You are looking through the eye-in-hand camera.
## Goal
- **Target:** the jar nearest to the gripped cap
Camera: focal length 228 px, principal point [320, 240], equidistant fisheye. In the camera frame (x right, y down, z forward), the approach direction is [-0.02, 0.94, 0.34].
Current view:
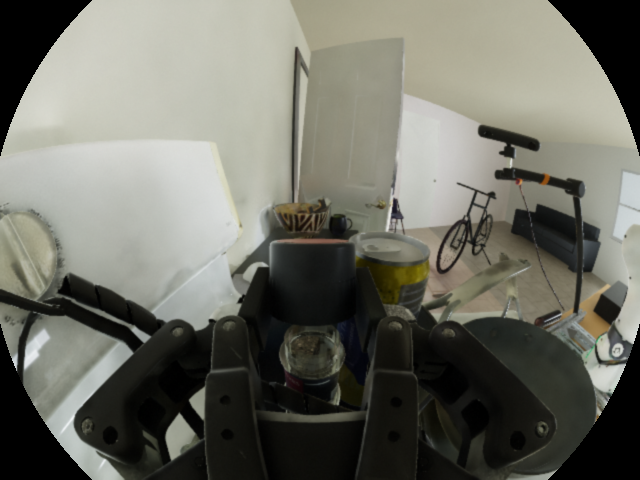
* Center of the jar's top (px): [312, 337]
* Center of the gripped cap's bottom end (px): [312, 308]
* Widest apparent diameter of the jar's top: 57 px
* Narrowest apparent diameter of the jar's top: 39 px
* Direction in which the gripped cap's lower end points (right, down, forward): [0.00, 1.00, 0.06]
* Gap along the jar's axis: 26.4 mm
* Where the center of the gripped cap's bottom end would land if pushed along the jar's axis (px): [312, 344]
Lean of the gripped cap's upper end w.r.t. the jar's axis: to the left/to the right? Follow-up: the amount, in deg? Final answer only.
Left, 1 deg
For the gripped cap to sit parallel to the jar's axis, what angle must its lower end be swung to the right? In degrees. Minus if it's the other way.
-1
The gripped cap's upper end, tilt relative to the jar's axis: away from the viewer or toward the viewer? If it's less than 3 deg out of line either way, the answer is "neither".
Away
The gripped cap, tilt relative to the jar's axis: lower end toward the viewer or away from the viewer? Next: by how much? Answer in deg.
Toward, 17 deg
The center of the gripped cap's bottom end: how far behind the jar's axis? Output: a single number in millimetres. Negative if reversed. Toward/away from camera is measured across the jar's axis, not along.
-5.8
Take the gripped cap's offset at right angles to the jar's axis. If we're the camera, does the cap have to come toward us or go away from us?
away from us
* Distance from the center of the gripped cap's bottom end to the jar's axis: 5.8 mm
